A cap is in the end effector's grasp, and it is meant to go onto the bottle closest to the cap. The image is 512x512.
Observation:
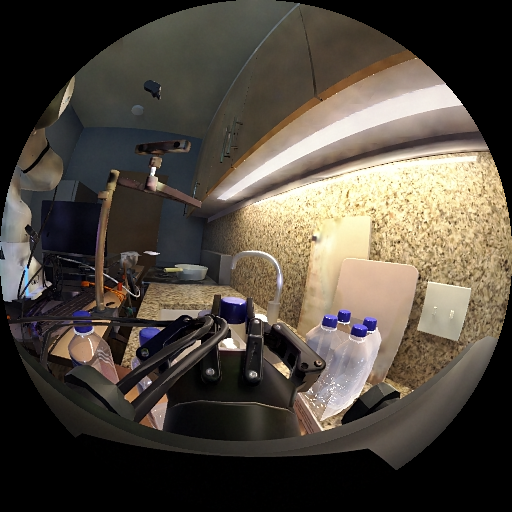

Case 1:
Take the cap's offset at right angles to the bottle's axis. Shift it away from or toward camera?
Away
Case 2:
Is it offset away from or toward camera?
Toward
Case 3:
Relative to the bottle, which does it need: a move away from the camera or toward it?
away
